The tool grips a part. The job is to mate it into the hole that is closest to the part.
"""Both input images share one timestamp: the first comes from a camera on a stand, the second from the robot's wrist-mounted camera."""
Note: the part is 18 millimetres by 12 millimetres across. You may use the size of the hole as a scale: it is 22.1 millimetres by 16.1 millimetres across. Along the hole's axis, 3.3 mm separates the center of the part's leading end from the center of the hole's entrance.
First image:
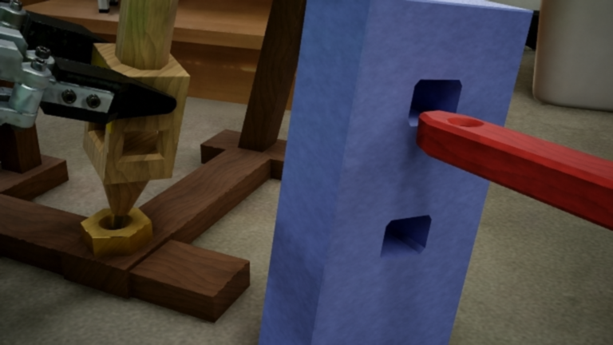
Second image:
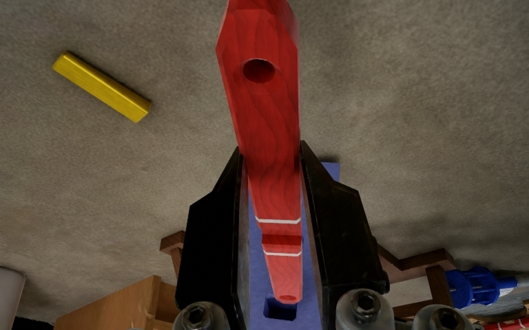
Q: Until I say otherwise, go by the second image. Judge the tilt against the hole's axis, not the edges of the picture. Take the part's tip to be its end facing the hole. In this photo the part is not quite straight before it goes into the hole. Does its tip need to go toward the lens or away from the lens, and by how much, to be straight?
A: Toward the lens, 3.9°
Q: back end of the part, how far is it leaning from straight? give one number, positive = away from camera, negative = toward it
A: -3.9°
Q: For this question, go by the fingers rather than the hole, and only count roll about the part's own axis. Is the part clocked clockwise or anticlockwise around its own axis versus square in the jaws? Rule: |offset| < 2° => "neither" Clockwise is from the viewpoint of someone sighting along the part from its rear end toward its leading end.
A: clockwise
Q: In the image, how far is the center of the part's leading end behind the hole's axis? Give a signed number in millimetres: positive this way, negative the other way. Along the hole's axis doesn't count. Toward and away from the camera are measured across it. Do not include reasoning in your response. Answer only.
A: 5.8
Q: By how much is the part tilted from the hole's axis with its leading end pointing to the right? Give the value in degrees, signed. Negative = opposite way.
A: 0.0
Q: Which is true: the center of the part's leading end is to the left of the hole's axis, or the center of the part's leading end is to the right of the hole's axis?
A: right
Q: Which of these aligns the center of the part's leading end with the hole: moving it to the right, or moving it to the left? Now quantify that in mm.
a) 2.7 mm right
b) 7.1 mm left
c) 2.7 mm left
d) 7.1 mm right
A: b
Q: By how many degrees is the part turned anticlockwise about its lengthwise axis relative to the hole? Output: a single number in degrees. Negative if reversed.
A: 3.4
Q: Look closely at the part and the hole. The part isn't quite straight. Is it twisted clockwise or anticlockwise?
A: anticlockwise
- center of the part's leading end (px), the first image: [426, 127]
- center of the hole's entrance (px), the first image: [435, 102]
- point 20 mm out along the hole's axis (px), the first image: [478, 120]
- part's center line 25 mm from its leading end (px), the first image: [481, 147]
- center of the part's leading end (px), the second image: [289, 295]
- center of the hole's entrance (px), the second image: [280, 307]
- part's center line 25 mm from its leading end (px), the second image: [287, 284]
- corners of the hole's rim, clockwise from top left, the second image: [266, 293], [297, 297], [295, 321], [262, 317]
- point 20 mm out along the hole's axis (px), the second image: [278, 297]
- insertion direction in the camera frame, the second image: [0.09, 0.59, 0.80]
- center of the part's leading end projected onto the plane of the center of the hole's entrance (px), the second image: [289, 296]
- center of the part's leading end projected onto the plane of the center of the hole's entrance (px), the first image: [419, 124]
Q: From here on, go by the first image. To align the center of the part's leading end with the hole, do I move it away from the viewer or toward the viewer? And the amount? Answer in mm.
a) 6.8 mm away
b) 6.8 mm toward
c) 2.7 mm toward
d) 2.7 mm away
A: d
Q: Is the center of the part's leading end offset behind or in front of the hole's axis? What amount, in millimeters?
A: 2.7 mm in front
